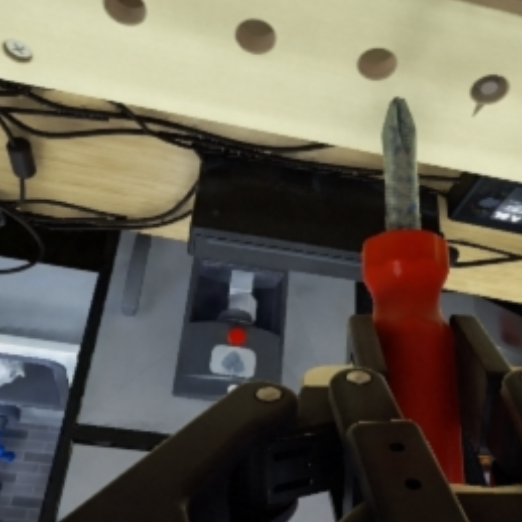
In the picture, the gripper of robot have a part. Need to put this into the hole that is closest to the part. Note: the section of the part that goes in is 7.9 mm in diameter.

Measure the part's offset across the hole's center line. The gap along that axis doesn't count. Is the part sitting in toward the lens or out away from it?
out
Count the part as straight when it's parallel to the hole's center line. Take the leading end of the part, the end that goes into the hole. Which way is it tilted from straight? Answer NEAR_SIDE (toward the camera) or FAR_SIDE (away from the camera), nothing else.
NEAR_SIDE
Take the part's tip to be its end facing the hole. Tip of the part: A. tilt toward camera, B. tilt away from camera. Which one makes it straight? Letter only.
B
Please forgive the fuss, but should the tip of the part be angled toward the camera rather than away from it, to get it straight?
No
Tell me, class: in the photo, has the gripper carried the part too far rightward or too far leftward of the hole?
It has carried it too far rightward.
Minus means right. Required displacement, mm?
6.3 mm
